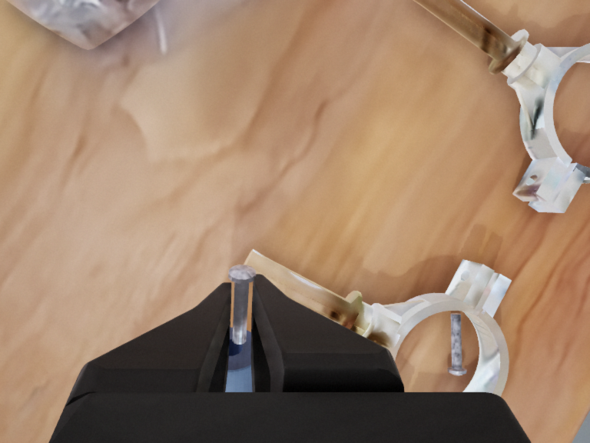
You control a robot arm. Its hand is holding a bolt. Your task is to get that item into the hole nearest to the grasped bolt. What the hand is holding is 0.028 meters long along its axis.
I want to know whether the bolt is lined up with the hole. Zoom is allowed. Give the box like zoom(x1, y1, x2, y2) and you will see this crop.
zoom(170, 230, 350, 410)
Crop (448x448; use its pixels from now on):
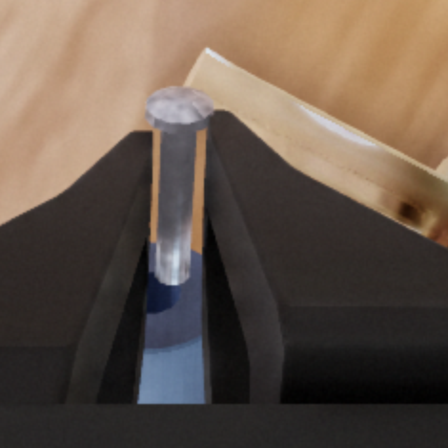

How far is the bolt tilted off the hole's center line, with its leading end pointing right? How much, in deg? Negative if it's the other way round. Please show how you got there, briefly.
Leading end at x=172, y=273
20 mm back along its center line: x=178, y=148
If it were straight, that would be at x=176, y=144
The difference has a component of 1.3 px right
At about 8.02 px/mm, that's 1.3 / 8.02 = 0.2 mm
Its tail end leans asin(0.2 / 20) = 1° that way, so its leading end points left
=> -1

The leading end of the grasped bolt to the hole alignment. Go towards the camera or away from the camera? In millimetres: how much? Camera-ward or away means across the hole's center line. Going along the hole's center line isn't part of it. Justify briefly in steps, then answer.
Leading end at x=172, y=273, hole at x=148, y=292
Gap along the axis ≈ 7.0 mm
Pushed straight in, it lands at x=170, y=315
Its miss has a component of 23.2 px towards the camera
Scale that way ≈ 4.87 px/mm
Offset = 23.2 / 4.87 = 4.8 mm
=> 4.8 mm away

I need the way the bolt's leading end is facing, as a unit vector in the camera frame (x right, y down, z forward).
[-0.09, 0.89, 0.45]

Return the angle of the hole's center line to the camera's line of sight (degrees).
51

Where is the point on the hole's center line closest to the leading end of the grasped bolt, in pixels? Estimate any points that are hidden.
x=149, y=251
